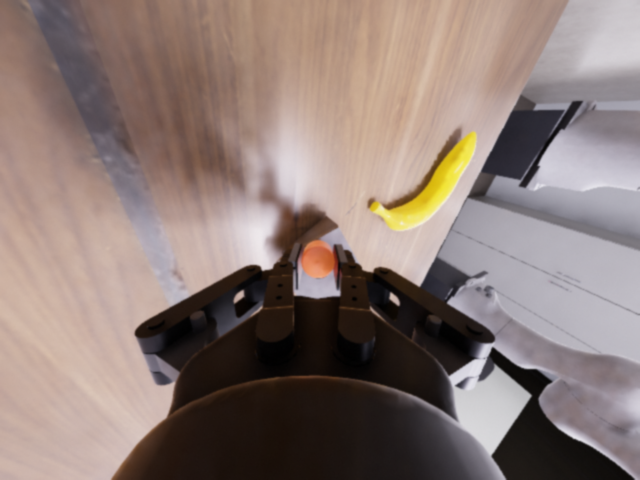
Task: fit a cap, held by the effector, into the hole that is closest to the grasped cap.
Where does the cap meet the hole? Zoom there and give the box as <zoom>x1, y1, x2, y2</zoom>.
<zoom>280, 210, 380, 310</zoom>
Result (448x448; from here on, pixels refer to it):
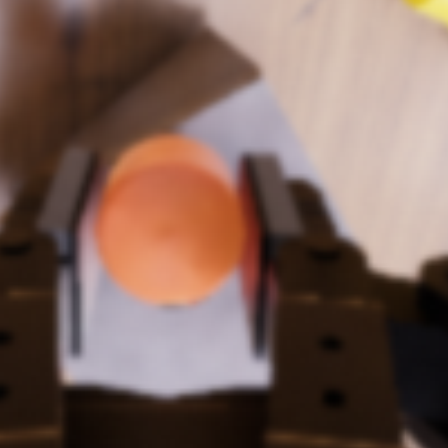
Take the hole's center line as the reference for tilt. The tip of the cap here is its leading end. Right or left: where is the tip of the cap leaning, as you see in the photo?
left
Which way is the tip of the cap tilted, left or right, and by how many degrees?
Left, 3.3 degrees
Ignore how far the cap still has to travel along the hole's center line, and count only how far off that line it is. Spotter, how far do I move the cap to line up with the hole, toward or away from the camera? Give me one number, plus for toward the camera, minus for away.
-11.6 mm
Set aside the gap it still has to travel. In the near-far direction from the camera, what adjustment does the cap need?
Move it farther from the camera.
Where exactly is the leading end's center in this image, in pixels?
(171, 201)
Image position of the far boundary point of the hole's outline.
(155, 305)
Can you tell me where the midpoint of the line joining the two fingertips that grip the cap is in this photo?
(170, 213)
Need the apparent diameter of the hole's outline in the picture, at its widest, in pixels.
131 px
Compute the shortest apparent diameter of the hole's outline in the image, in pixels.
126 px
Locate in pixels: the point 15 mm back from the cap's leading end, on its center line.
(170, 220)
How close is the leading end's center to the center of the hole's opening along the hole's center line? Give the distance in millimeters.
Unclear at this size: about 0 to 15 mm. A closer look would settle it.
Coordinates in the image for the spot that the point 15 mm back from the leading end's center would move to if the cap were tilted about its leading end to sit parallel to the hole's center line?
(165, 220)
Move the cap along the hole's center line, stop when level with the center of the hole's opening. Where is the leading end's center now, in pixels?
(173, 191)
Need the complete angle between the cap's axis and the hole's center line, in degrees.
3.3 degrees
